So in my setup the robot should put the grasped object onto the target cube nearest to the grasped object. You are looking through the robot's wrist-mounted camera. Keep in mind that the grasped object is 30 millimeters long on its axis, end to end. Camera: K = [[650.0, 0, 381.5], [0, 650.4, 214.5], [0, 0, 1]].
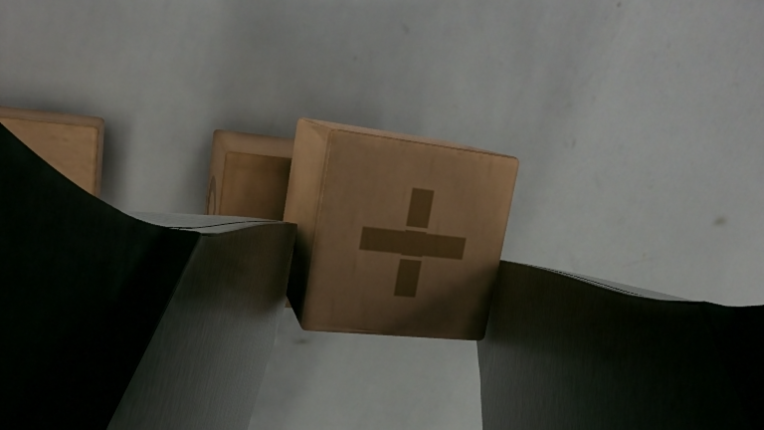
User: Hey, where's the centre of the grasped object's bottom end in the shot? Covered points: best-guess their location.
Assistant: (363, 206)
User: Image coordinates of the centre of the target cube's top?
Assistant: (296, 236)
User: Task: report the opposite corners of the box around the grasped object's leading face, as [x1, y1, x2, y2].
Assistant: [274, 116, 448, 286]
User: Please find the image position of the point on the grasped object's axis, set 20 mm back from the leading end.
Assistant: (394, 228)
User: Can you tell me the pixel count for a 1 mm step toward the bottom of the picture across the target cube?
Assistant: 4.9
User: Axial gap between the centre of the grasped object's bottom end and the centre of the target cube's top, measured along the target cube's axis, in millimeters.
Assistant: 3.1 mm
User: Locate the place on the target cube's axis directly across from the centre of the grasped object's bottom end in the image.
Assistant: (299, 241)
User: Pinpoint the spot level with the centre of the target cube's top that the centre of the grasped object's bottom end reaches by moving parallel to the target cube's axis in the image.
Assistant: (358, 202)
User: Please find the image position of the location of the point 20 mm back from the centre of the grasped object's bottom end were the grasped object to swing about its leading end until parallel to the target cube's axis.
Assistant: (398, 236)
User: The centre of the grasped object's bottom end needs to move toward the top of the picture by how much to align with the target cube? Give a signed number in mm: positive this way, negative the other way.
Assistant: -5.9
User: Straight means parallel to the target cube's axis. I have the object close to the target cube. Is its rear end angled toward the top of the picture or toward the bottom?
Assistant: Top
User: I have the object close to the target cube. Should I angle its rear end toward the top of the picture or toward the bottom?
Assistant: Bottom
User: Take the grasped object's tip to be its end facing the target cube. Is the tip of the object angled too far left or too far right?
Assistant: Too far right
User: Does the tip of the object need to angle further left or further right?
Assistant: Further left
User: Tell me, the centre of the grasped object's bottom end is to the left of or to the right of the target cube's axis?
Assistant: Right
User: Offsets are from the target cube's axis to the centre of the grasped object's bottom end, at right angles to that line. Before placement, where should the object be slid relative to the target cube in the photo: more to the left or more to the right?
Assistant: It should be slid more to the left.
